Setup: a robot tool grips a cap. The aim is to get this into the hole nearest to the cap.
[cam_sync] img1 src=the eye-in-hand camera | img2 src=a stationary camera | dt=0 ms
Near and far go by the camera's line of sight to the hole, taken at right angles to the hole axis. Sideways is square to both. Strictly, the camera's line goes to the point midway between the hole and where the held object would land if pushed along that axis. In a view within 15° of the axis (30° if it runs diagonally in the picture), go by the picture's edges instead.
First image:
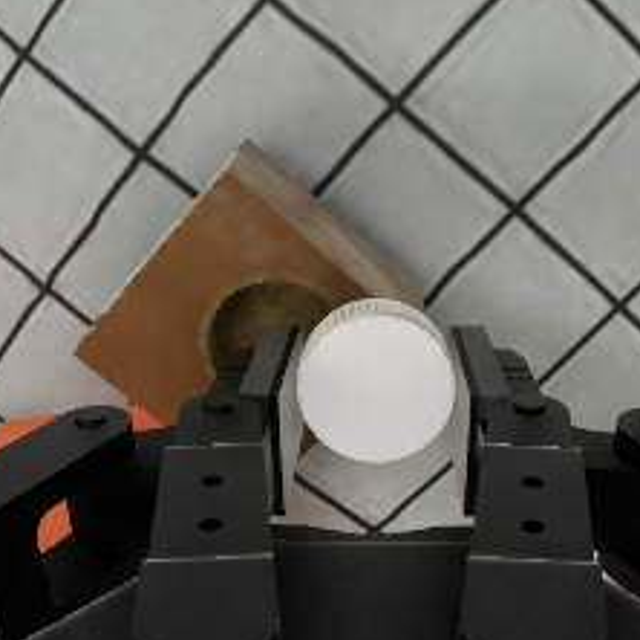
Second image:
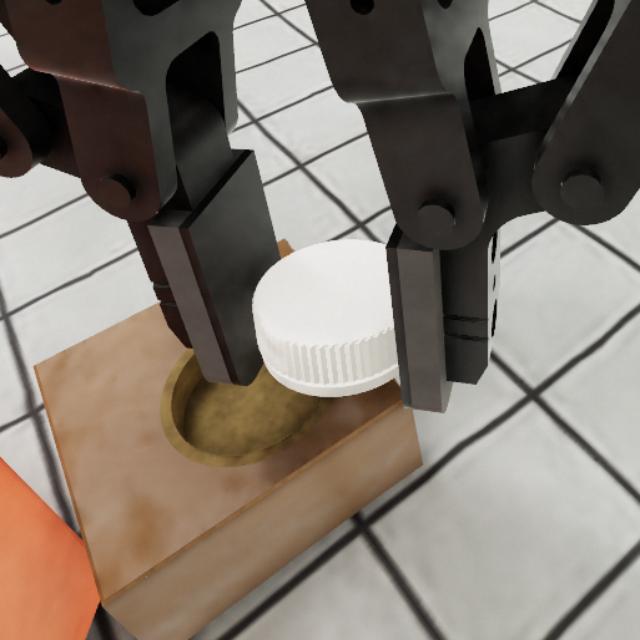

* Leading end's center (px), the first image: (376, 370)
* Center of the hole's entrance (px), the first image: (278, 347)
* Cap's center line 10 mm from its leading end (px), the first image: (376, 387)
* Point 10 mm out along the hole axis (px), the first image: (272, 370)
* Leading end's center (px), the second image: (344, 336)
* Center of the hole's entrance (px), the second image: (251, 381)
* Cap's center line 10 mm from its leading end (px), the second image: (339, 293)
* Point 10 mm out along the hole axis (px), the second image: (238, 351)
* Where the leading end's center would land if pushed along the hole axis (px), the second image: (356, 382)
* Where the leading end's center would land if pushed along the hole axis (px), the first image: (376, 336)

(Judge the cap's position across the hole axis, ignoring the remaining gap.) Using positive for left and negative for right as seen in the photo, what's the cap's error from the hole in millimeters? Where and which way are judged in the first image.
-20.5 mm

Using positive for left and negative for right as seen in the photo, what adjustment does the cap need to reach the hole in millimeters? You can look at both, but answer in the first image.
+20.5 mm

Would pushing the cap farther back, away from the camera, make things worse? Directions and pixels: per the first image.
No

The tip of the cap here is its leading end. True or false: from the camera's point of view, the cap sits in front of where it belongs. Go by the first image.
True

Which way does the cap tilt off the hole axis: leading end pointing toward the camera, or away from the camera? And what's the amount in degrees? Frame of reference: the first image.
12° away

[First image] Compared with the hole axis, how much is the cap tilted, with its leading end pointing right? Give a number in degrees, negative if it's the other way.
1

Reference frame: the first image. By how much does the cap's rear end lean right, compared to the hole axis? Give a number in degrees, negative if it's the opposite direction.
-1

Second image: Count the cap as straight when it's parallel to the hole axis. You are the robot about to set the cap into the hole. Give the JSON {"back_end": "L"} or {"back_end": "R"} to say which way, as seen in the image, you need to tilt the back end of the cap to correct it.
{"back_end": "L"}
